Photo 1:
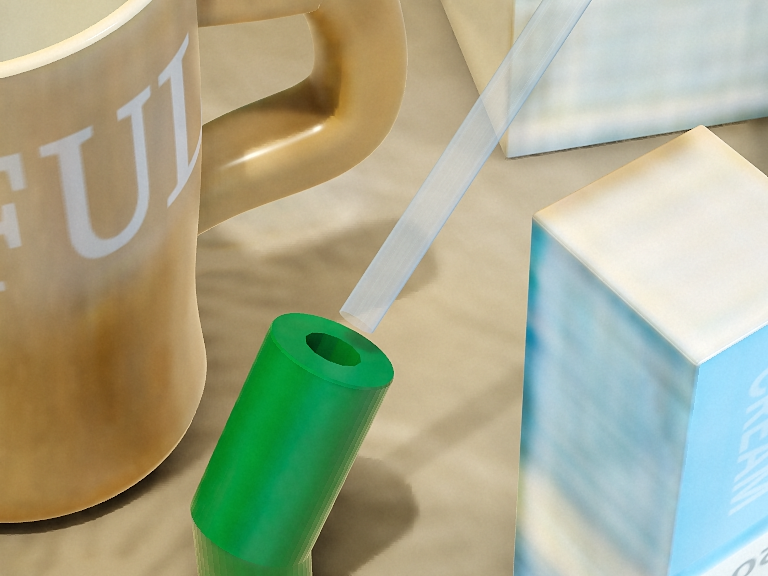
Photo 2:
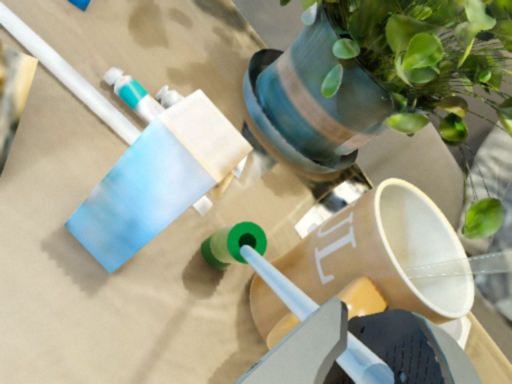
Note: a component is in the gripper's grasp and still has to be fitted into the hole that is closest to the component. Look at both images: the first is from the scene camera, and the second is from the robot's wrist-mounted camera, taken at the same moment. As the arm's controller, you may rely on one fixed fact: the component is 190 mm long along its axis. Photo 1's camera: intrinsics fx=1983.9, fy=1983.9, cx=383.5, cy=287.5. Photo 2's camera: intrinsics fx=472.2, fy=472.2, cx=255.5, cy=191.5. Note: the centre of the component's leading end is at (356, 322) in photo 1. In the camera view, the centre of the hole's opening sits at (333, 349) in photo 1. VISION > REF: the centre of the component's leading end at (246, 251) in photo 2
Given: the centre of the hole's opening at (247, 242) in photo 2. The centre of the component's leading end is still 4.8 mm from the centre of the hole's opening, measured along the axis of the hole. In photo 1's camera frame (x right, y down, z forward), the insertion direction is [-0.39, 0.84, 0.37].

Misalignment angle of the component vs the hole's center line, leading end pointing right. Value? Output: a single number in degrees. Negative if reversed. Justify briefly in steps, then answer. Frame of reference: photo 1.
Leading end at (356, 322)
50 mm back along its center line: (494, 110)
If it were straight, that would be at (459, 101)
The difference has a component of 36.7 px right
At about 5.24 px/mm, that's 36.7 / 5.24 = 7.0 mm
Its back end leans asin(7.0 / 50) = 8° that way, so its leading end points left
So: -8

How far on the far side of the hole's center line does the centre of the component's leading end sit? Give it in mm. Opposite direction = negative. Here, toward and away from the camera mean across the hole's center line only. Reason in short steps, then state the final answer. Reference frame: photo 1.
Photo 1: leading end at (356, 322), hole at (333, 349)
Photo 2: leading end at (246, 251), hole at (247, 242)
Let g be the gap along the axis, d the offset away from photo 1's camera, and s the offset to the right in photo 1
s ≈ 1.8 mm
In photo 1 it looks 6.8 mm out along the axis: 0.91 g + 0.41 d = 6.8
In photo 2 it looks 5.3 mm across the axis (down is positive): 0.98 d - 0.22 s = 5.3
Solving: g = 4.9 mm, d = 5.8 mm
So: 5.8

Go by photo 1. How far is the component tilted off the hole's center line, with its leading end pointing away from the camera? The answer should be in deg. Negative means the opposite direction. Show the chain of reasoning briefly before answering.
If it were straight, the component would be seen about 67° from end-on
It's seen about 78° from end-on
Its back end leans 78 - 67 = 11° away from the camera, so its leading end points toward the camera
So: -11

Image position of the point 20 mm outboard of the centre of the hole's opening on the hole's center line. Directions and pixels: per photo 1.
(373, 263)

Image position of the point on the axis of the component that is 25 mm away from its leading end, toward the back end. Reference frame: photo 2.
(252, 257)

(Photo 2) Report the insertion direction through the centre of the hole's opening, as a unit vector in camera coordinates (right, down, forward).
[-0.33, 0.13, 0.93]

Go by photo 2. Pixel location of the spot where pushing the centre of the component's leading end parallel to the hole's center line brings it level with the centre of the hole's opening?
(243, 251)

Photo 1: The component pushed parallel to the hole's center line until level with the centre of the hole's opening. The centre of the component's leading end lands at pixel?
(346, 342)

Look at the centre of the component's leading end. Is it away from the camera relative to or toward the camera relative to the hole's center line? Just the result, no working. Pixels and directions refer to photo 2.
toward

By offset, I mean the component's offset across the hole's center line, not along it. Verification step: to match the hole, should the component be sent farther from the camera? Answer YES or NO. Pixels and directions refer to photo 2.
YES
